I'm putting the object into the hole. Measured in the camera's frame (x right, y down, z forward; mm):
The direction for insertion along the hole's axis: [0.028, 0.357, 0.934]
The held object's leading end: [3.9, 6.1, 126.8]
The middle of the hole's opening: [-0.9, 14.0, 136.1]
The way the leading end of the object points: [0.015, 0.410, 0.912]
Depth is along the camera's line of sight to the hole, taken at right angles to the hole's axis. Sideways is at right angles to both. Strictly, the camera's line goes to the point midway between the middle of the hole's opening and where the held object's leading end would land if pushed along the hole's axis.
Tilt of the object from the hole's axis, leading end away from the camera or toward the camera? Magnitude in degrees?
toward, 3°
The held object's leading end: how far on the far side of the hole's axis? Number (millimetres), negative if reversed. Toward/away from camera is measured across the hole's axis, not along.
4
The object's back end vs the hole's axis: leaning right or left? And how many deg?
right, 1°
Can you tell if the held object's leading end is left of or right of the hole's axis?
right
